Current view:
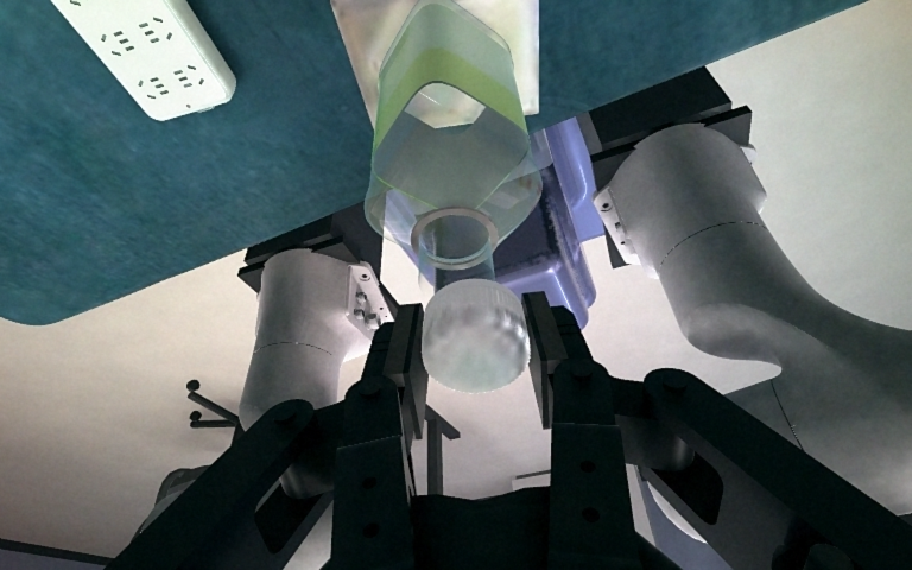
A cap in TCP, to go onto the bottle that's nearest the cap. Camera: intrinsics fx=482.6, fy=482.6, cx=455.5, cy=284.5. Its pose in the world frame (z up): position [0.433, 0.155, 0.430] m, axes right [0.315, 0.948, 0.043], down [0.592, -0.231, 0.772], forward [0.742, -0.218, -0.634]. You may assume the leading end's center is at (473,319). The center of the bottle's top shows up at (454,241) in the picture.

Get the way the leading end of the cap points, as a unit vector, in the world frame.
[0.27, -0.05, -0.96]

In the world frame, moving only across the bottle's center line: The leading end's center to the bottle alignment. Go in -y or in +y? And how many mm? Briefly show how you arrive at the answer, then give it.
Move right ≈ -4.8 mm, along [0.26, 0.97, 0.00]
Move away from the camera ≈ 0.0 mm, along [0.97, -0.26, 0.00]
y: -4.8 × 0.97 + 0.0 × -0.26 = -4.7 mm
Answer: -y, 4.7 mm

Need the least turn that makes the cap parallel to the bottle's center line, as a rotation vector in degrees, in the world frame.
[3, 15, 0]

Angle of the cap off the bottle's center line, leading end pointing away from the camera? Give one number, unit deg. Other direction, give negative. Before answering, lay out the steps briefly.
Leading end at (473,319)
10 mm back along its center line: (475,340)
If it were straight, that would be at (476,346)
The difference has a component of 4.8 px toward the camera
At about 1.78 px/mm, that's 4.8 / 1.78 = 2.7 mm
Its back end leans asin(2.7 / 10) = 16° that way, so its leading end points away from the camera
Answer: +16
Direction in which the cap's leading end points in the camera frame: [-0.01, -0.58, 0.82]
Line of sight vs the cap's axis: 39°
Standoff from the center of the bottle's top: 35.1 mm
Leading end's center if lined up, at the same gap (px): (459,320)
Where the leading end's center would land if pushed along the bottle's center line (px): (467,240)
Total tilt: 16°
